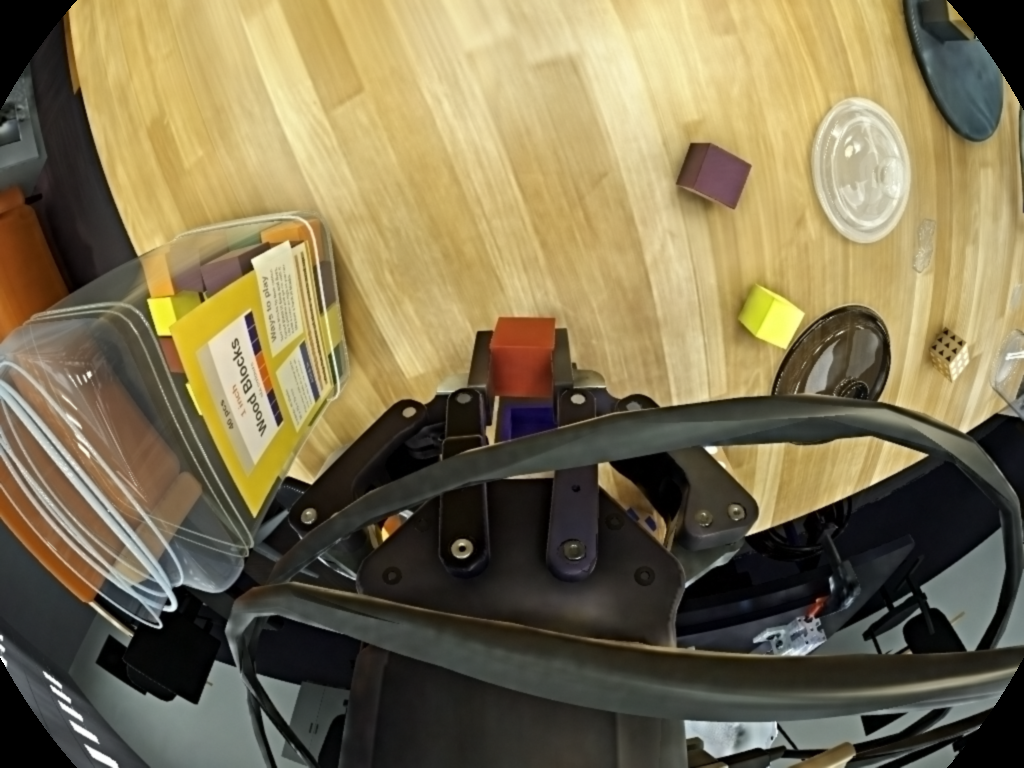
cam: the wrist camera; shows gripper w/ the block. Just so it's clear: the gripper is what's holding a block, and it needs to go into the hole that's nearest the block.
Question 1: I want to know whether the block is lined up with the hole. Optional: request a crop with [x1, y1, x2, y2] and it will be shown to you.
[500, 280, 670, 450]
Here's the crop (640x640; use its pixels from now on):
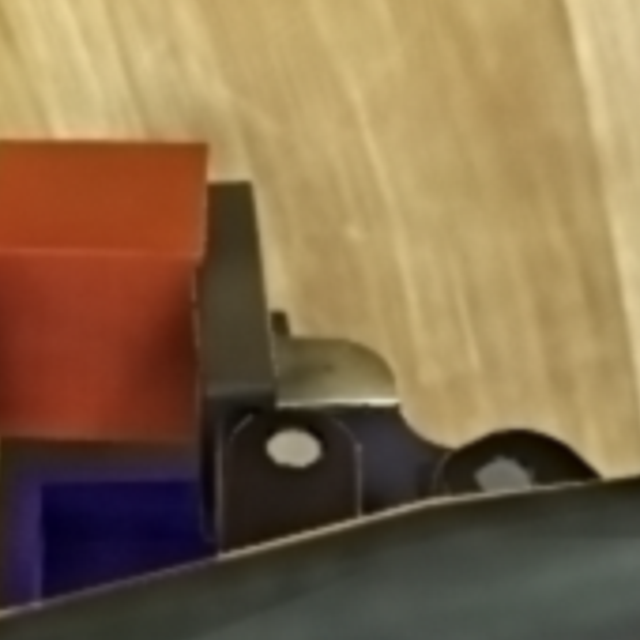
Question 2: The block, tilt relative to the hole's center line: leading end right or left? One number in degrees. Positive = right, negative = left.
0
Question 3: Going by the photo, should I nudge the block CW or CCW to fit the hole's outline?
Nudge it 5° CCW.
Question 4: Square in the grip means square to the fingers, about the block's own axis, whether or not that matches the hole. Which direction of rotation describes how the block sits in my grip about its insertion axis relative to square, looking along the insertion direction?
Clockwise
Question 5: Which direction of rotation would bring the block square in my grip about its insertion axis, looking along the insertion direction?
Counterclockwise
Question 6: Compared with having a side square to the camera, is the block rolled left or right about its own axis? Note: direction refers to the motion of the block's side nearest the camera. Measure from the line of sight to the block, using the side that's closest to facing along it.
left
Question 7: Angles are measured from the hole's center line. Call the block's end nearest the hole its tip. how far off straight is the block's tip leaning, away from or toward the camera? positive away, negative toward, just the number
+4°
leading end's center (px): [98, 375]
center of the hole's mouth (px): [151, 549]
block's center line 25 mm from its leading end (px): [91, 192]
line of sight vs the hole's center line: 51°
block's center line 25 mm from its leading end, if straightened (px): [90, 184]
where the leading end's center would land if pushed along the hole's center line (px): [105, 547]
